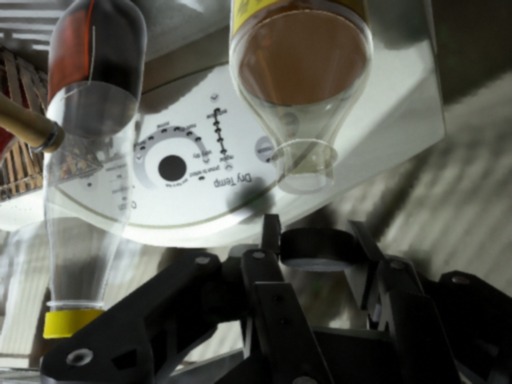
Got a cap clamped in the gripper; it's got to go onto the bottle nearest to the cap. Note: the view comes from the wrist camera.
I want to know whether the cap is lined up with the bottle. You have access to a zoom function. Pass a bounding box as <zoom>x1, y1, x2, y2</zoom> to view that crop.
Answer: <zoom>240, 140, 370, 270</zoom>
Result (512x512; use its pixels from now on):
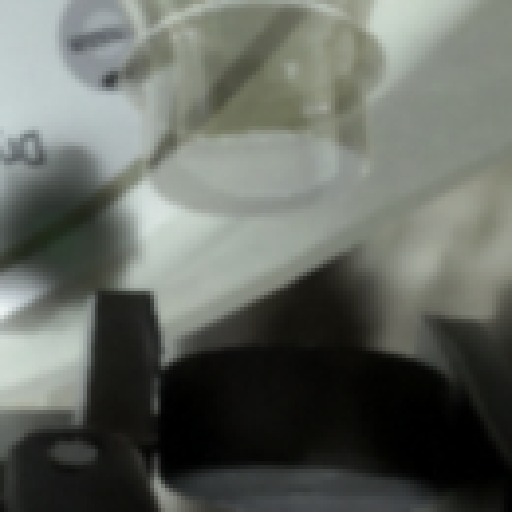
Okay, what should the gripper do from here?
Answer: Tilt the cap's rear end 4° right, pivoting on its leading end. Move the cap 3.7 mm left and 4.8 mm toward the camera. Then slide it straight on.
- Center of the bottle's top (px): (256, 177)
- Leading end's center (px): (302, 382)
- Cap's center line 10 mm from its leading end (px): (301, 477)
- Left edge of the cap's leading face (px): (159, 377)
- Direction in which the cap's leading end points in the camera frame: [0.08, -0.93, 0.36]
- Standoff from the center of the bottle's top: 21.6 mm
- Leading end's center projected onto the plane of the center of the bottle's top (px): (291, 192)
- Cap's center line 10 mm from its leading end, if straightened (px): (308, 477)
